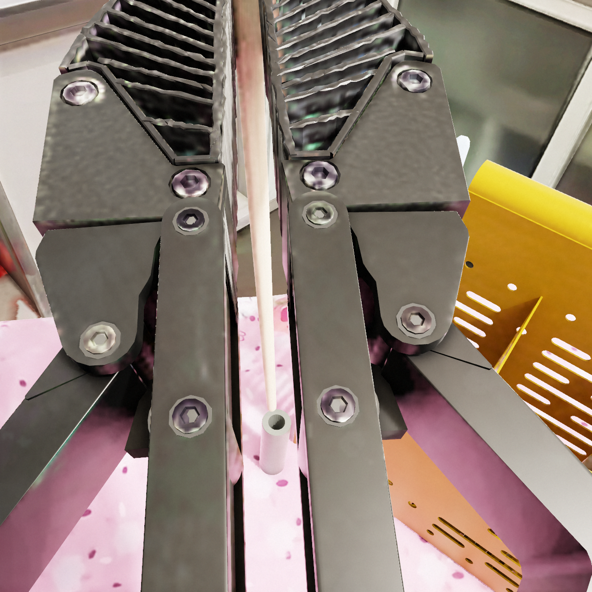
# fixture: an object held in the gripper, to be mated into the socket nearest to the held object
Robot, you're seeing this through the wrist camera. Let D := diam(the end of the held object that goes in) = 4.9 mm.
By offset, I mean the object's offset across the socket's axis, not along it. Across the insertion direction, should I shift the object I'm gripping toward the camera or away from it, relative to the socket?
I should shift it away from the camera.
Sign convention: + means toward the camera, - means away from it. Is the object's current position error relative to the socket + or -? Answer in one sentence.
The error is +.
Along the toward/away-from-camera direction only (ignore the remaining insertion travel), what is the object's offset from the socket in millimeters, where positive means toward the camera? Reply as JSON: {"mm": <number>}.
{"mm": 2.8}
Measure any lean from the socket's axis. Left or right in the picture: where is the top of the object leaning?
Left
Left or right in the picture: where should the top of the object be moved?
Right
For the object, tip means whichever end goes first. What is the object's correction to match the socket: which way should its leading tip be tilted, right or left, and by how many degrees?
Left, 4 degrees
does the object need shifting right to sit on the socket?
yes
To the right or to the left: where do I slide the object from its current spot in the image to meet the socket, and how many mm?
To the right, 3.1 mm
